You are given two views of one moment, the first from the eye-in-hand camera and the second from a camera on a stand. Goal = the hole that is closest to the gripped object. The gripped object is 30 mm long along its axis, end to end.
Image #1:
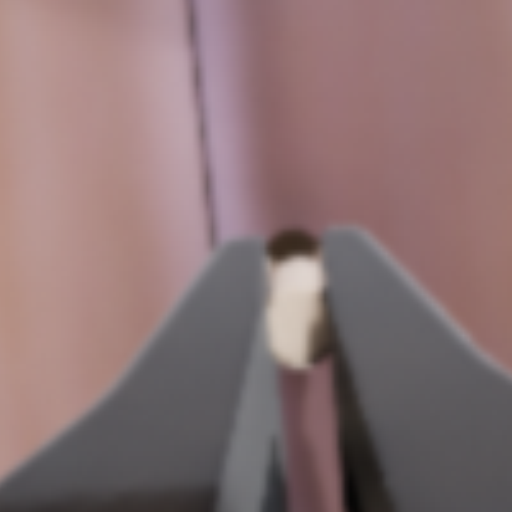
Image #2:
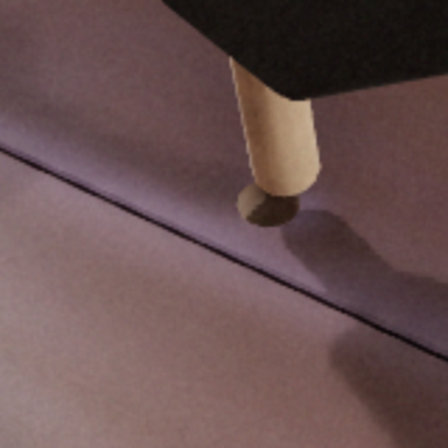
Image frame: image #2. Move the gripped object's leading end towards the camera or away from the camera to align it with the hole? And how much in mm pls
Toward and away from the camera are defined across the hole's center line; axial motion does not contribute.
0.7 mm away
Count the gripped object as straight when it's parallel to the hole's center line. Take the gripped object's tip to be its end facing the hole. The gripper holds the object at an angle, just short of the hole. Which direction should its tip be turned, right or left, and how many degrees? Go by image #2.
Left, 5.9 degrees
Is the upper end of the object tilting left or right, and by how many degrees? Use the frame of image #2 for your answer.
Left, 5.9 degrees
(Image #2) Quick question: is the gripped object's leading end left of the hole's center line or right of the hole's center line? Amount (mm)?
1.6 mm right
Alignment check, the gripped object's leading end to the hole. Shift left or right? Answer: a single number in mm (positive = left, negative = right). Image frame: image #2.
+1.6
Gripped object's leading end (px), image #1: [300, 290]
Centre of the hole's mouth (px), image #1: [293, 261]
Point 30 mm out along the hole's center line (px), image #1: [303, 336]
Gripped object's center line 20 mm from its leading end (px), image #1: [299, 312]
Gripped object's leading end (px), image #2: [287, 176]
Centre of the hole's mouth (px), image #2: [268, 202]
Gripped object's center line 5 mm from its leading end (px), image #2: [279, 133]
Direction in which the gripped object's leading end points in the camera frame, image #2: [0.18, 0.69, 0.70]
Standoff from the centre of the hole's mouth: 4.2 mm
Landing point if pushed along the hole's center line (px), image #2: [288, 208]
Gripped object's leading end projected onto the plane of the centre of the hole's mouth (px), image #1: [299, 281]
